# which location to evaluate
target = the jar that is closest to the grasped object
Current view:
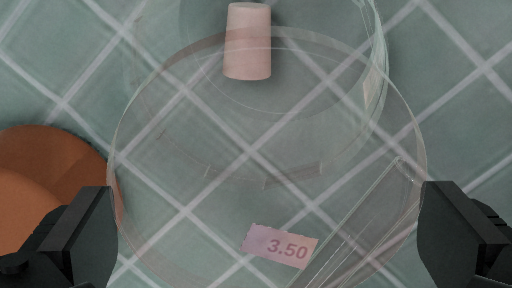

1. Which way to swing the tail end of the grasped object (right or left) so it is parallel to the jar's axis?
Left
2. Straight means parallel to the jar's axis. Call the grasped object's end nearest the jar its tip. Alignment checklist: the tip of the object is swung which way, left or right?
left
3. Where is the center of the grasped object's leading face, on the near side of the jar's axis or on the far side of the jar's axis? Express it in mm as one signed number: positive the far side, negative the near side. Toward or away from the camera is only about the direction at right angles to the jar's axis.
17.6
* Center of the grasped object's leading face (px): (266, 173)
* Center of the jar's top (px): (251, 78)
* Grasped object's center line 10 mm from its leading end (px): (267, 194)
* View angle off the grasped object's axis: 31 degrees
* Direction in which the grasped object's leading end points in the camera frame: [-0.02, -0.47, 0.88]
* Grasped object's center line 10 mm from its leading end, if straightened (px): (261, 192)
